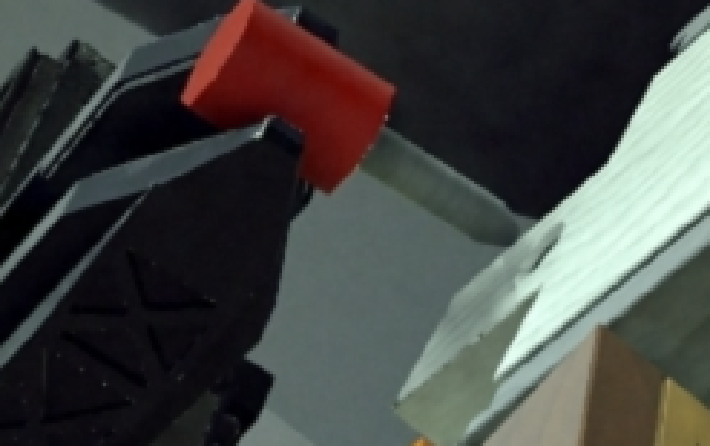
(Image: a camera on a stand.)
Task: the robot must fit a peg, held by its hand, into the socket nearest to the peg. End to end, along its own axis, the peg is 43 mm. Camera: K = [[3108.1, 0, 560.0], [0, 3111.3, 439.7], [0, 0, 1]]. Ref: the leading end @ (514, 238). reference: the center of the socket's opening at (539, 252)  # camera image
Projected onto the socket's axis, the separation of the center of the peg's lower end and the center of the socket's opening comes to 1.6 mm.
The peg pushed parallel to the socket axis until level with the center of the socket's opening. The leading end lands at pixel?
(524, 246)

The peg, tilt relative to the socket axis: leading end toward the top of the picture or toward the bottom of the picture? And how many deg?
up, 6°

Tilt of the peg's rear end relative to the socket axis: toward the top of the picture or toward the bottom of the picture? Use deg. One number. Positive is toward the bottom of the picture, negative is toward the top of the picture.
6

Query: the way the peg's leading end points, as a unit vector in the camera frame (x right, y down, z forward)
[0.81, 0.49, 0.33]

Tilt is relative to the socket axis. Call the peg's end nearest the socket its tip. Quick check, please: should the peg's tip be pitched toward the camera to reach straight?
Yes

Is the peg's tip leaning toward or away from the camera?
It's leaning away from the camera.

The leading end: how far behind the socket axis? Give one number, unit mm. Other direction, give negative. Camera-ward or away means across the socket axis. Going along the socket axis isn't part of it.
10.2

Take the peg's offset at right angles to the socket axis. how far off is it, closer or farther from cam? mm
farther, 10.2 mm
